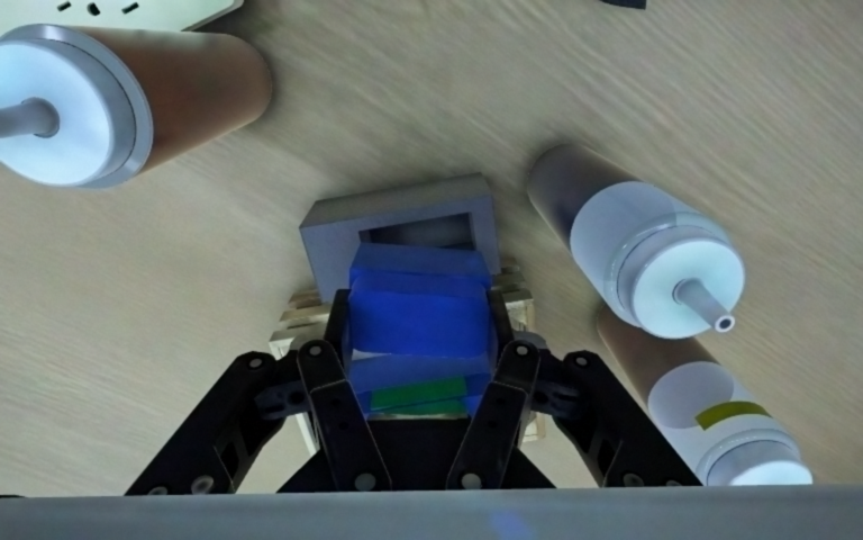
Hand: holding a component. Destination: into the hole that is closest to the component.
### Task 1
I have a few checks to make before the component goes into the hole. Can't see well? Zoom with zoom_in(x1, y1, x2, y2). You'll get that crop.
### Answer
zoom_in(310, 190, 510, 390)
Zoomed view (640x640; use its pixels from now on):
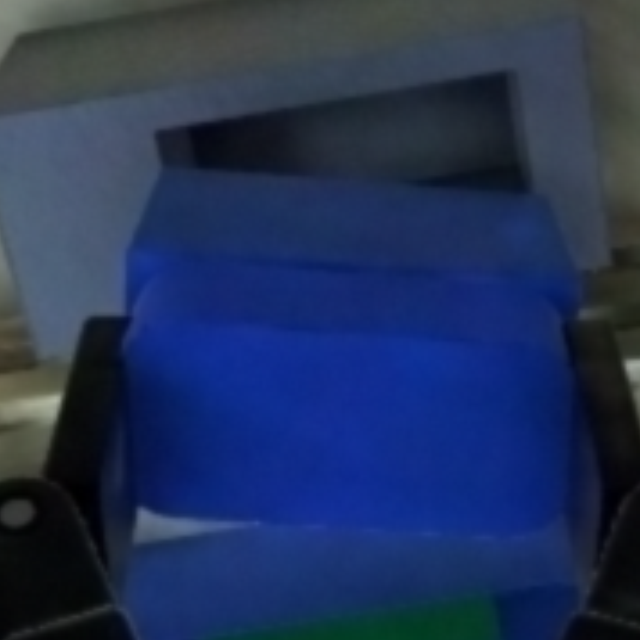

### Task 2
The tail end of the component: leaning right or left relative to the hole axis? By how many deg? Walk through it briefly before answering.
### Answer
Leading end at (349, 270)
50 mm back along its center line: (347, 405)
If it were straight, that would be at (352, 435)
The difference has a component of 4.1 px left
At about 7.55 px/mm, that's 4.1 / 7.55 = 0.5 mm
Its tail end leans asin(0.5 / 50) = 1° that way, so its leading end points right
Answer: Left, 1°

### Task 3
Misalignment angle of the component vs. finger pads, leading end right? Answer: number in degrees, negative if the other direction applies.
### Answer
0

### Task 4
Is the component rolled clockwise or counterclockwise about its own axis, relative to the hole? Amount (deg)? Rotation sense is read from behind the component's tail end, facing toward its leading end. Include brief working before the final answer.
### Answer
Across its leading end, its midline runs from (156, 257) to (539, 284)
Matched to the hole, that would run from (161, 302) to (539, 239)
So it's rolled about 15° clockwise
Answer: Clockwise, 15°

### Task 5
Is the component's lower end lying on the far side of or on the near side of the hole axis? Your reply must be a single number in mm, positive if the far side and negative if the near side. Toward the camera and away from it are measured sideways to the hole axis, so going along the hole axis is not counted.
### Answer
+5.2

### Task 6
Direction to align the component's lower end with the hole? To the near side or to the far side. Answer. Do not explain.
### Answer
Near side

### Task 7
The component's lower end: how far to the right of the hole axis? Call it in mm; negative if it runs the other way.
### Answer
-0.5

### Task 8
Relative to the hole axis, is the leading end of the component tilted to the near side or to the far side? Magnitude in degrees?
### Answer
Far side, 5°

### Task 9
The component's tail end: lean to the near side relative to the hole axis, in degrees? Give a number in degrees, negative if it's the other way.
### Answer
+5
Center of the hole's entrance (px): (350, 184)
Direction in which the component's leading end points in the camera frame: [-0.02, -0.35, 0.94]
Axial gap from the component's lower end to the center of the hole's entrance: 24.3 mm
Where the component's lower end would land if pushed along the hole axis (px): (348, 211)
